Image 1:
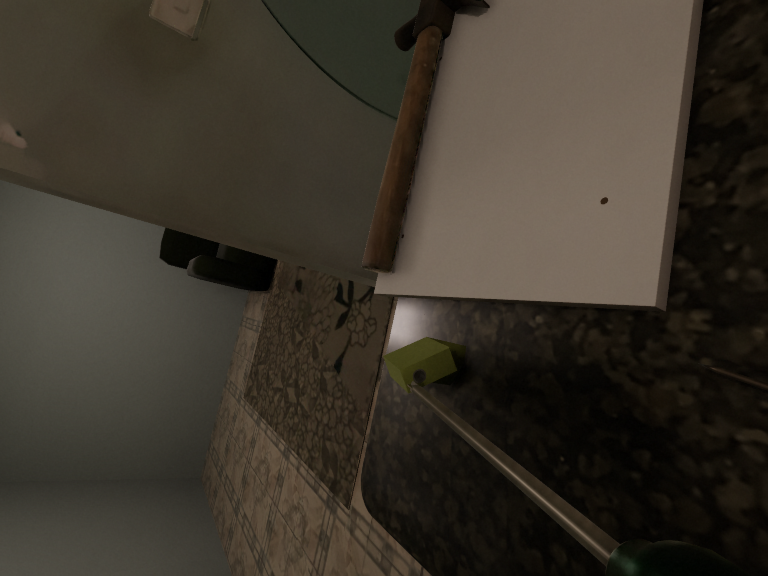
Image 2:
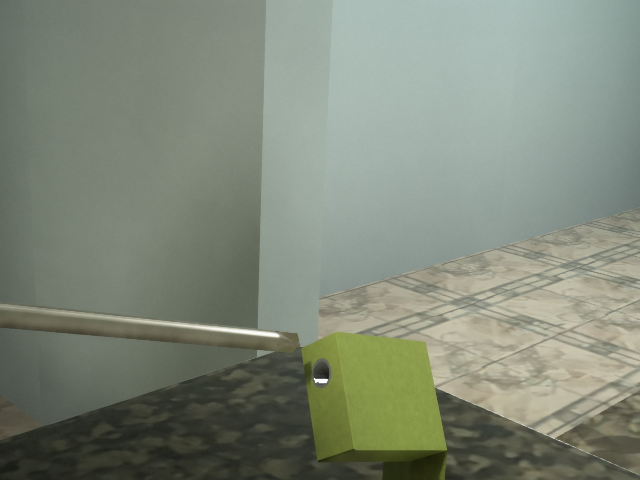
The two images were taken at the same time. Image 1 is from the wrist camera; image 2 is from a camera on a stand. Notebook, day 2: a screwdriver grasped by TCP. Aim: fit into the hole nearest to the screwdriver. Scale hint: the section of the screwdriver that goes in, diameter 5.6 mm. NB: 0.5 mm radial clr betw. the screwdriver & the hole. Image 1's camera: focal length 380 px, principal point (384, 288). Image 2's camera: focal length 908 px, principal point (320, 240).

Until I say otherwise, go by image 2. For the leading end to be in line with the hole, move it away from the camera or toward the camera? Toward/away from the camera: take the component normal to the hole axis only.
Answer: Toward
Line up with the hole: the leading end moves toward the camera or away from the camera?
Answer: Toward
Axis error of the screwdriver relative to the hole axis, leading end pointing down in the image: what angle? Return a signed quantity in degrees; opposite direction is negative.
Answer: 0
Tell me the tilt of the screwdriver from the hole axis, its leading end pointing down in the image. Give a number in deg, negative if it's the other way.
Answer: 0
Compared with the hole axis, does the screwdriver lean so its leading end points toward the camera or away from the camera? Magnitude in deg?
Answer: Away, 1°
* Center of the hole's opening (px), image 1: (419, 376)
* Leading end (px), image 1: (411, 385)
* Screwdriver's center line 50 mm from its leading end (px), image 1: (449, 417)
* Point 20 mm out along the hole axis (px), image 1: (432, 386)
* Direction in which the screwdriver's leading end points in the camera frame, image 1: [-0.26, -0.03, 0.96]
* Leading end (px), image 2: (297, 343)
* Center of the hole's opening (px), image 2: (321, 373)
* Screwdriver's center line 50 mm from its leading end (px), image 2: (142, 328)
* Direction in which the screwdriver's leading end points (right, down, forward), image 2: [0.74, 0.15, 0.66]
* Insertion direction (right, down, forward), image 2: [0.75, 0.15, 0.65]
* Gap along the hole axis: 7.5 mm
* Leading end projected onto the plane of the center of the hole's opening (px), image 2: (317, 345)
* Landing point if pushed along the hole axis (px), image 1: (406, 381)
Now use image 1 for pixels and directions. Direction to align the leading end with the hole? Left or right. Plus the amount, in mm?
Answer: Right, 7.8 mm
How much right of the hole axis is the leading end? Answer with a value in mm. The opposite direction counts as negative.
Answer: -7.8
